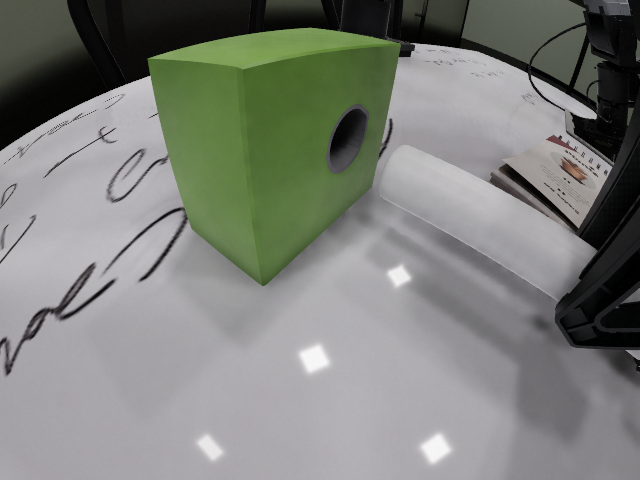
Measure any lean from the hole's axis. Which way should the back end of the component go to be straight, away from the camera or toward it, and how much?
Away from the camera, 5 degrees.
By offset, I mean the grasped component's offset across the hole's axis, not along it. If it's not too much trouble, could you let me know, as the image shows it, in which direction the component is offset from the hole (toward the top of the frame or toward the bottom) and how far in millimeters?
Toward the bottom of the frame, 3.4 mm
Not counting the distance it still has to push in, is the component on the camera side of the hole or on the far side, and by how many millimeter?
On the far side, 9.7 mm.
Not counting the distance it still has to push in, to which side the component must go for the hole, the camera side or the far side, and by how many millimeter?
To the camera side, 9.7 mm.
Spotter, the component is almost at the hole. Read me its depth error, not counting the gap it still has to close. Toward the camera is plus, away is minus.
-9.7 mm
